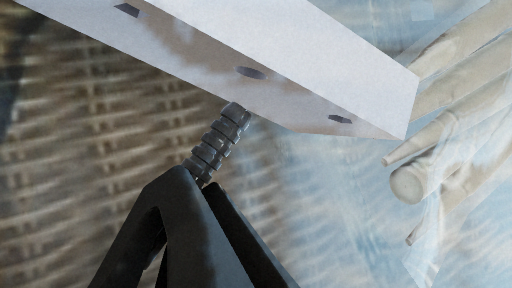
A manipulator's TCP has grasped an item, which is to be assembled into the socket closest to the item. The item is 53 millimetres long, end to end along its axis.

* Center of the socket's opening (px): [250, 73]
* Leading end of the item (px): [242, 108]
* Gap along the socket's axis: 9.9 mm
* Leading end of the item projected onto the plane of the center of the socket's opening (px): [252, 76]

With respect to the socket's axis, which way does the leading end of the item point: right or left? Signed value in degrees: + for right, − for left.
19

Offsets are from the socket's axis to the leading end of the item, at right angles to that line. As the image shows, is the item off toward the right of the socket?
Yes

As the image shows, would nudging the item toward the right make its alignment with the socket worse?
Yes
